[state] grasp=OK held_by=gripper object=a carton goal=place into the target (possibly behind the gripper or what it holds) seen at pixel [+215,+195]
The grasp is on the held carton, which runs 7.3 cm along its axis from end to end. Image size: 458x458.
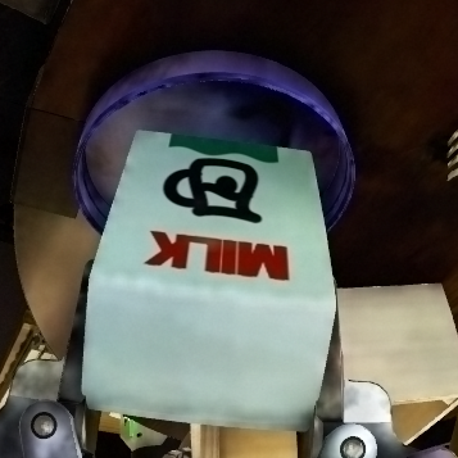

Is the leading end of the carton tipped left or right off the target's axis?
right
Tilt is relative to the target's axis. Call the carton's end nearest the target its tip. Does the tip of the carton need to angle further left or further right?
Further left
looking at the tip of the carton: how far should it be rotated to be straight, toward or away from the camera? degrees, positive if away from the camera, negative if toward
-8°
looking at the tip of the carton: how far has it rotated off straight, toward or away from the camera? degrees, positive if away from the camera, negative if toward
+8°
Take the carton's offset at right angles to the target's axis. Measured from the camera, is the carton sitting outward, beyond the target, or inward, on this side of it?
Inward
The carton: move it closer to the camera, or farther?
Farther
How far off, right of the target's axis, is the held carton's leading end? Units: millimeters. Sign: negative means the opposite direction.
+0.3
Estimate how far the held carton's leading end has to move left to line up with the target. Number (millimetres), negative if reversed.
+0.3
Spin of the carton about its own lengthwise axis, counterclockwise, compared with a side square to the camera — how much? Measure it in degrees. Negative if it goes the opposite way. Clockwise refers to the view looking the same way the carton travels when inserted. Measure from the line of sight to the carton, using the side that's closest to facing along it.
-5
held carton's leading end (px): x=216, y=204
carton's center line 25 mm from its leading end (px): x=213, y=263
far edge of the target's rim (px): x=218, y=272
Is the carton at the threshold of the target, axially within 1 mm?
no
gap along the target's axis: 8.6 mm
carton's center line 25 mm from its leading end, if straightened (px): x=219, y=271
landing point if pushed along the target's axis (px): x=215, y=184
